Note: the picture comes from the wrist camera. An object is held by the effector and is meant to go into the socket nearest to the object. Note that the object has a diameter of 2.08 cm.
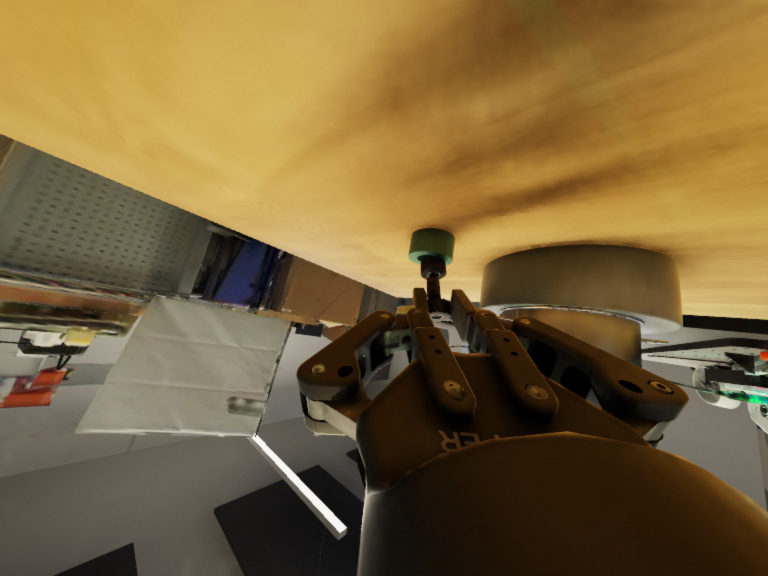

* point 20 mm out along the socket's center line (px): (426, 282)
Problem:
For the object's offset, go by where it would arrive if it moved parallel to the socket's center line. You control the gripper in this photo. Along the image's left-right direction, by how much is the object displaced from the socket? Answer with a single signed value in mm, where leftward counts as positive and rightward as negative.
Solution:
-3.0 mm
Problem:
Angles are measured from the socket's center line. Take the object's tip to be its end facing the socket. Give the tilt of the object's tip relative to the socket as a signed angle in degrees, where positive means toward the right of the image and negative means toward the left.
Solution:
-10°
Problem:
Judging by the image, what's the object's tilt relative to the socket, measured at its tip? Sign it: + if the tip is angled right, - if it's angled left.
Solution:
-10°
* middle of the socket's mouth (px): (429, 259)
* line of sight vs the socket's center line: 70°
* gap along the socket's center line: 3.6 mm
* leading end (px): (432, 263)
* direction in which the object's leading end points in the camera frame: [0.05, -0.88, 0.48]
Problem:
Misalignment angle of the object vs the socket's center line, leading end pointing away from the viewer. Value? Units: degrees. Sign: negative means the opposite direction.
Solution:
16
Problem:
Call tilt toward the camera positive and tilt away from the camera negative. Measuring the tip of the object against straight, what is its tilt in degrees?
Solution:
-16°
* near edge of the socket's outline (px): (430, 255)
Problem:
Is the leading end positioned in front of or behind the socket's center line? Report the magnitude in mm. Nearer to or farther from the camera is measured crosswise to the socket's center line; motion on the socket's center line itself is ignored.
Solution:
Hard to tell from this view: somewhere between 4.0 mm in front and 8.0 mm behind. A closer look or another angle would help.
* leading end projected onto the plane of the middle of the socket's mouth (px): (433, 259)
